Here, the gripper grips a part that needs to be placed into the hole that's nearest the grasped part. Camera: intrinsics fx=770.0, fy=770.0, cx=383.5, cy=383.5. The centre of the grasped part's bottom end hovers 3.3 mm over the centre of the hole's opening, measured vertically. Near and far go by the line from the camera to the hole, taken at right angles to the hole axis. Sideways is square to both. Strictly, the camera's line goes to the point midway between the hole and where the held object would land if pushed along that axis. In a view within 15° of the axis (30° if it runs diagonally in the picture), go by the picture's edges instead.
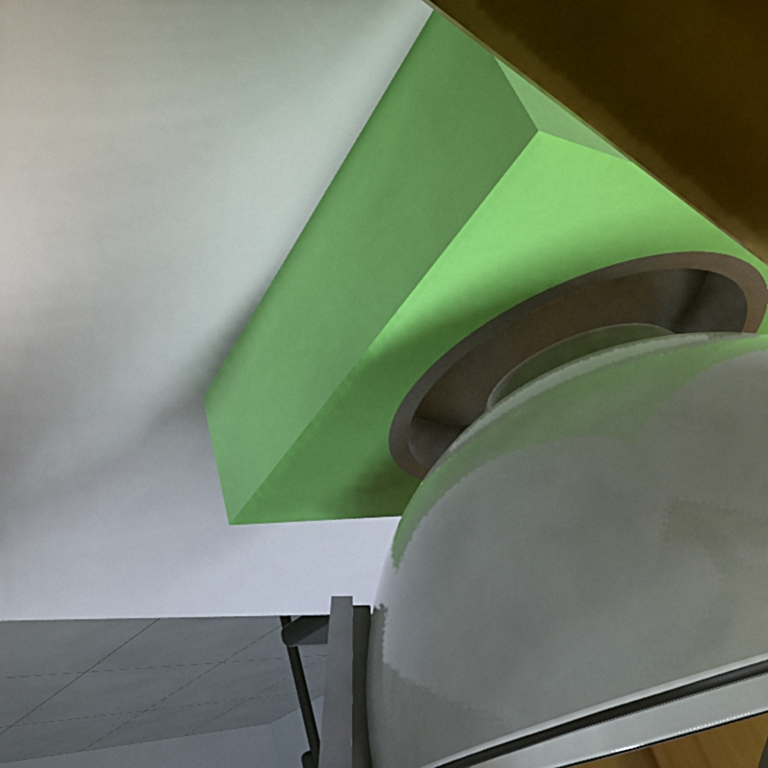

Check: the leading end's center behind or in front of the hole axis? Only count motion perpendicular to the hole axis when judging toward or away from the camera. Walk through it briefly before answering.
Leading end at (581, 384), hole at (576, 389)
Gap along the axis ≈ 3.3 mm
Pushed straight in, it lands at (574, 370)
Its miss has a component of 17.7 px toward the viewer
Scale that way ≈ 2.03 px/mm
Offset = 17.7 / 2.03 = 8.7 mm
Answer: In front
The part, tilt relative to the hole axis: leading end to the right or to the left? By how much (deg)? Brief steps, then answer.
Leading end at (581, 384)
50 mm back along its center line: (688, 632)
If it were straight, that would be at (706, 627)
The difference has a component of 18.4 px to the left
At about 6.13 px/mm, that's 18.4 / 6.13 = 3.0 mm
Its rear end leans asin(3.0 / 50) = 3° that way, so its leading end points to the right
Answer: 3 deg right
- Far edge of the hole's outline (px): (604, 443)
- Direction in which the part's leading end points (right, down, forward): [-0.23, -0.83, 0.50]
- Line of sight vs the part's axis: 64 deg
